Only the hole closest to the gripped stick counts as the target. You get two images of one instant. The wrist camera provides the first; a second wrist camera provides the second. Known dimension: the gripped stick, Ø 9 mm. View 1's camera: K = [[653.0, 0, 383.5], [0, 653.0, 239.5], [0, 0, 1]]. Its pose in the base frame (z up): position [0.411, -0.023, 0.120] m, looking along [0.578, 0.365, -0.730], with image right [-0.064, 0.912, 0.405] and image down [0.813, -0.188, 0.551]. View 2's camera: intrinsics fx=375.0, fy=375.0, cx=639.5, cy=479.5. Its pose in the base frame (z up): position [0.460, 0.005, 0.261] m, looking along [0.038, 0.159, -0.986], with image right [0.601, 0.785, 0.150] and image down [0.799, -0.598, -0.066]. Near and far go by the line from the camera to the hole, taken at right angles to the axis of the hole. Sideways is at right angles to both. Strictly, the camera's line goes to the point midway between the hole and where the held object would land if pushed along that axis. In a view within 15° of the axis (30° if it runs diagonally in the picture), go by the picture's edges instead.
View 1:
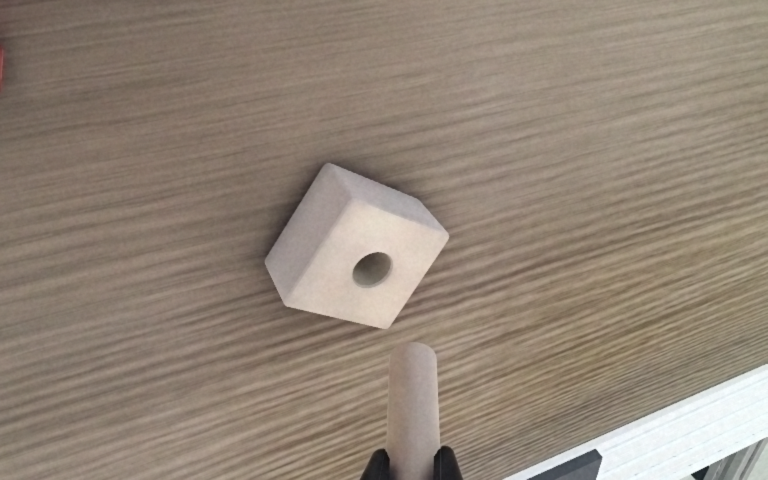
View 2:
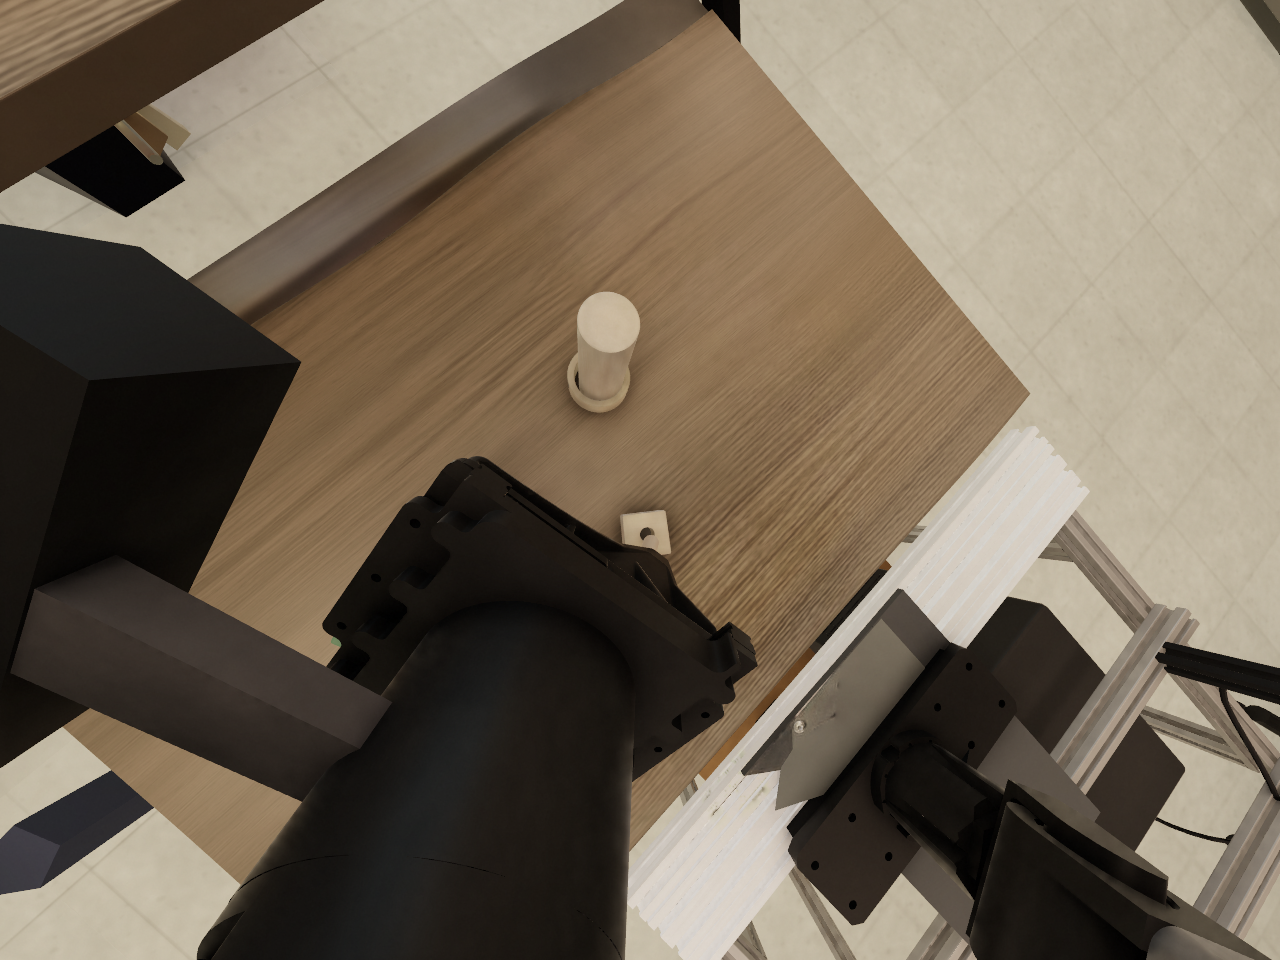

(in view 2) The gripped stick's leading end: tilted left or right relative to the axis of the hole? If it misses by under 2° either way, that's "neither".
right
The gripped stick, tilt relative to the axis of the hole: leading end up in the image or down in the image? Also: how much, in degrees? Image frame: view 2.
18° up
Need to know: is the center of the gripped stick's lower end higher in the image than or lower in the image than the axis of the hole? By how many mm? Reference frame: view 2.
2 mm lower
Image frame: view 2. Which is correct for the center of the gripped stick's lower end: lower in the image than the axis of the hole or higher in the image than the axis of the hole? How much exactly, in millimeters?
2 mm lower
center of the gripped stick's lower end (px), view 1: (412, 356)
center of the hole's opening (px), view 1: (373, 271)
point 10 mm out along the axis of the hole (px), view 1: (392, 299)
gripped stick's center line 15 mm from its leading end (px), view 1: (413, 423)
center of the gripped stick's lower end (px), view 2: (651, 541)
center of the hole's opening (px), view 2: (647, 534)
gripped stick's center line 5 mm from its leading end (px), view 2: (650, 545)
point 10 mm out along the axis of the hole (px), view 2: (650, 535)
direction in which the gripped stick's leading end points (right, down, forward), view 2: [0.16, -0.25, 0.95]
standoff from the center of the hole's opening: 26 mm
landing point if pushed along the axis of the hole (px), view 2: (644, 537)
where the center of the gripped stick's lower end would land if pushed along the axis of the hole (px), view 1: (360, 275)
